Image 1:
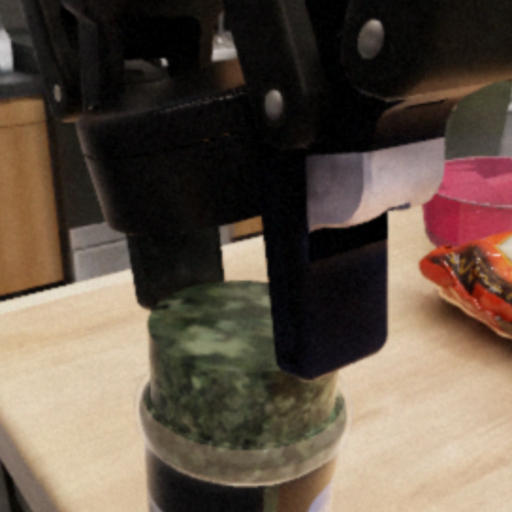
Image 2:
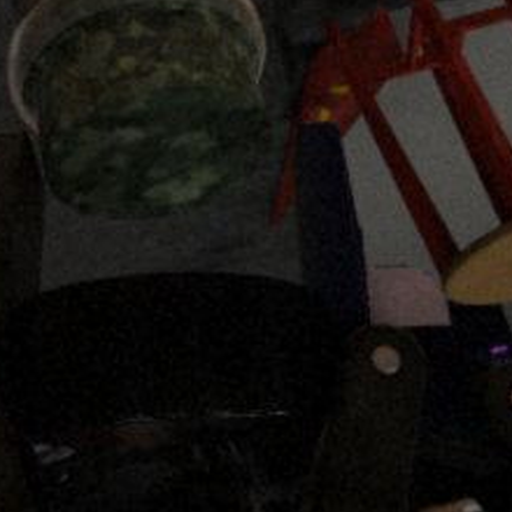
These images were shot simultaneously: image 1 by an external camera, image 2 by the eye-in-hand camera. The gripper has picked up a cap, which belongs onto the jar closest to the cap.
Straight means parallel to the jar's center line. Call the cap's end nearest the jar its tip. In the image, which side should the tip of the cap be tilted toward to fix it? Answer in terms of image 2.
Left

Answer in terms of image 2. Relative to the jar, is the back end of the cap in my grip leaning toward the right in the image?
No

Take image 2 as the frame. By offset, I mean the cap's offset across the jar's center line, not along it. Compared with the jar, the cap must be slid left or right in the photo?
Right

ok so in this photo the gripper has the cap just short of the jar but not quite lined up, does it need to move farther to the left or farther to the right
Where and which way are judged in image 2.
farther to the right

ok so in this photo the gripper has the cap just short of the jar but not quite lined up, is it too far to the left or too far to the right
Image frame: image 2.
too far to the left

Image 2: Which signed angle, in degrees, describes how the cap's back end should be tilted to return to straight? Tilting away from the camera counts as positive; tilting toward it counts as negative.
-10°

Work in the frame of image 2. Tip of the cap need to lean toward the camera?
No

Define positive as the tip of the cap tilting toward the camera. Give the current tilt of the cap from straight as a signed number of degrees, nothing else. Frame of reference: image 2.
10

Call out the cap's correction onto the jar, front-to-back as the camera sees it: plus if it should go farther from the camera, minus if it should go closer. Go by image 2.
-1 mm
